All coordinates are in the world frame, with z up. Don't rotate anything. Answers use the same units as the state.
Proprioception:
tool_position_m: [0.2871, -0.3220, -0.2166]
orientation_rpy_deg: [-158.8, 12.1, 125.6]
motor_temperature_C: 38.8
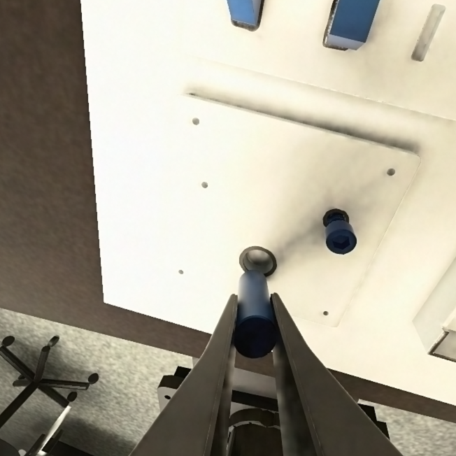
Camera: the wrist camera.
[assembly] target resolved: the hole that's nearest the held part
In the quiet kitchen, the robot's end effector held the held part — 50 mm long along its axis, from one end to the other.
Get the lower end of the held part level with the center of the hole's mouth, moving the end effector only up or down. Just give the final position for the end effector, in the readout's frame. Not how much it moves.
[0.2871, -0.3220, -0.2216]
